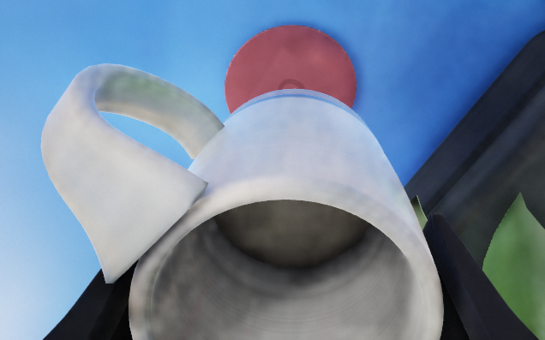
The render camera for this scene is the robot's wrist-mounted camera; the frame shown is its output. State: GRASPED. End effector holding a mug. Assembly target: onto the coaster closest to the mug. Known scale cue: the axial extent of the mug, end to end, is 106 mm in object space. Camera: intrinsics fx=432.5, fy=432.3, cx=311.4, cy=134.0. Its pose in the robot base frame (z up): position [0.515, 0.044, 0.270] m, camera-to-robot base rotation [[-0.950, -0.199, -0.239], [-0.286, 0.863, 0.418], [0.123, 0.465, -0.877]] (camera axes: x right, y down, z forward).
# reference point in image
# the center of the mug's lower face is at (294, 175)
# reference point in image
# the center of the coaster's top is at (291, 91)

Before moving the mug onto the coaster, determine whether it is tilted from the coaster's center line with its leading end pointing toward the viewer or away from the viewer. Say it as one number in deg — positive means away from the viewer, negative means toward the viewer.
14
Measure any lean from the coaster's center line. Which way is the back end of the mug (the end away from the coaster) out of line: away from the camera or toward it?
Toward it
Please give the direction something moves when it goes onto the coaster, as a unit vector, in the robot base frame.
[0.00, 0.00, -1.00]
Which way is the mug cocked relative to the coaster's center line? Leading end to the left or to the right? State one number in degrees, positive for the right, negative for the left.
3
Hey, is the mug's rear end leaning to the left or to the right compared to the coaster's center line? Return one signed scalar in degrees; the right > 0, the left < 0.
-3
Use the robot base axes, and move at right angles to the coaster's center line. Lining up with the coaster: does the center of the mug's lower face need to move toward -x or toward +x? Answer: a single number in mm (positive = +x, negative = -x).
-6.7
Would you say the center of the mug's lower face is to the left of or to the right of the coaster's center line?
Left
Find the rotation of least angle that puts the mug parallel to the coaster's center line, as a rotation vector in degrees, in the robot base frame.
[-11, -8, 0]
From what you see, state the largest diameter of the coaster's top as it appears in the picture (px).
133
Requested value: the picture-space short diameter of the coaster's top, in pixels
123
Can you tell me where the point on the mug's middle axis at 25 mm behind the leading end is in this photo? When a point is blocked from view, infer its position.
(294, 197)
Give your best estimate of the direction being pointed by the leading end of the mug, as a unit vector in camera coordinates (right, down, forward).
[-0.04, -0.26, 0.97]
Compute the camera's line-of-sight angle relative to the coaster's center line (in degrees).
23
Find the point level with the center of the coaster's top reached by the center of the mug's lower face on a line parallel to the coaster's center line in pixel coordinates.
(281, 92)
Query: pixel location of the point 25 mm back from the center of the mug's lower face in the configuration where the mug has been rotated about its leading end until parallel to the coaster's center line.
(300, 209)
